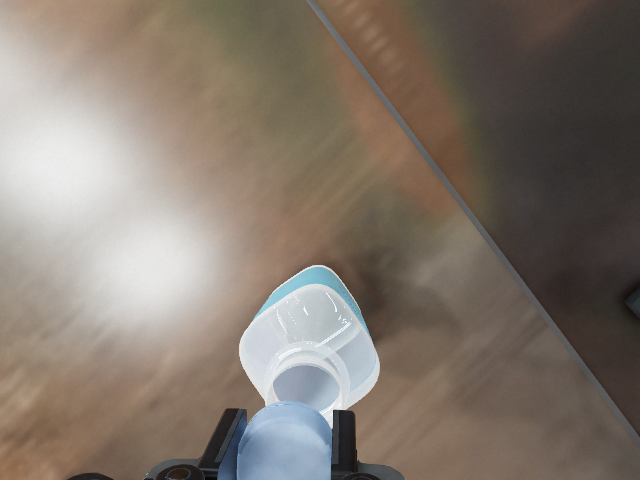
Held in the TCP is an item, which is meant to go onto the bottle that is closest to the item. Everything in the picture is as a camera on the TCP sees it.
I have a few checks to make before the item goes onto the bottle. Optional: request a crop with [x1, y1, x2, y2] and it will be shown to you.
[190, 300, 370, 480]
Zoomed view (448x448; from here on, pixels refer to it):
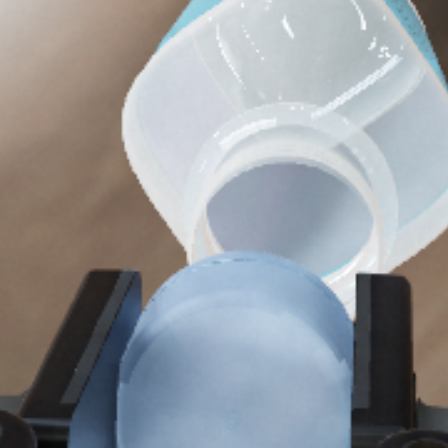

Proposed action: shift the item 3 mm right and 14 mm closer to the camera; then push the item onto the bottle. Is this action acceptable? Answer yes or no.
No. Swing the item's rear end 4.0° farther from the camera, pivoting on its leading end. Then make that move, and push it straight on.

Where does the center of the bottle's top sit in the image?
(285, 252)

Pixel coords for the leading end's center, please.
(246, 366)

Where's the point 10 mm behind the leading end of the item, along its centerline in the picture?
(238, 399)

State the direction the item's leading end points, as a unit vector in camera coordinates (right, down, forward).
[0.03, 0.02, 1.00]

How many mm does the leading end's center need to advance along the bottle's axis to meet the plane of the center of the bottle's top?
4 mm

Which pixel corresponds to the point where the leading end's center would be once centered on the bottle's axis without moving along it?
(284, 264)
